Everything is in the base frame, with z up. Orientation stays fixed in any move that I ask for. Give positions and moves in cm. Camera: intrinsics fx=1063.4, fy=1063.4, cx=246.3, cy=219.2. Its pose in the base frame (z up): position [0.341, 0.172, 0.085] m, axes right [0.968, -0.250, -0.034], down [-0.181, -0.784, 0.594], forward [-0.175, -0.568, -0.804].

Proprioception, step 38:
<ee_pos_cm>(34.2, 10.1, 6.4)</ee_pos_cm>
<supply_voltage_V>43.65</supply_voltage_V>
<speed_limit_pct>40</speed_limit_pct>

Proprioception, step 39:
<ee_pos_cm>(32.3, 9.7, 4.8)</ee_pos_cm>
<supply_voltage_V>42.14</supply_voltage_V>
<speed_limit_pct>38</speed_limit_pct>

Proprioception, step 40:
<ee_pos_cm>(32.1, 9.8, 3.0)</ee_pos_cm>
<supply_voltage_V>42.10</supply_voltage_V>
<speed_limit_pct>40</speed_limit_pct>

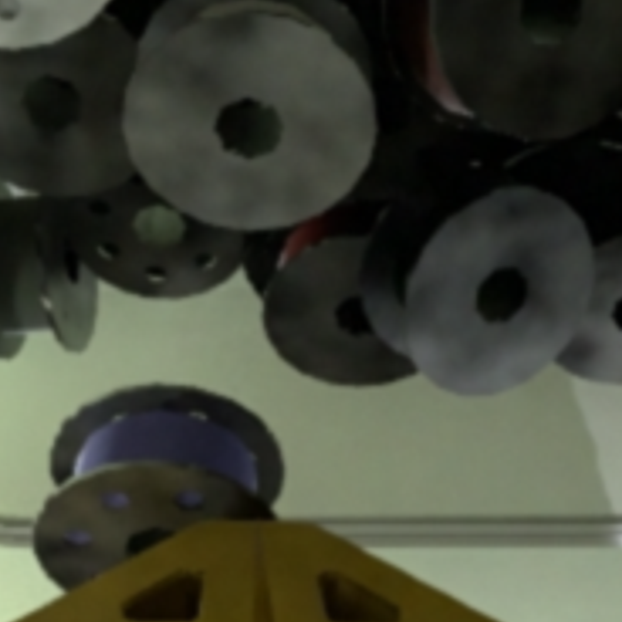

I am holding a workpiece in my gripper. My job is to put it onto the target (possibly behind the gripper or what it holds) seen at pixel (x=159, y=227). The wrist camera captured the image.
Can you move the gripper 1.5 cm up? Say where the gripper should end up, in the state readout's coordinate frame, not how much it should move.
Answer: (32.1, 9.8, 4.5)
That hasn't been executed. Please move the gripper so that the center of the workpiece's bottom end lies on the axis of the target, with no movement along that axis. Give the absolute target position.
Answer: (31.9, 10.3, 3.0)
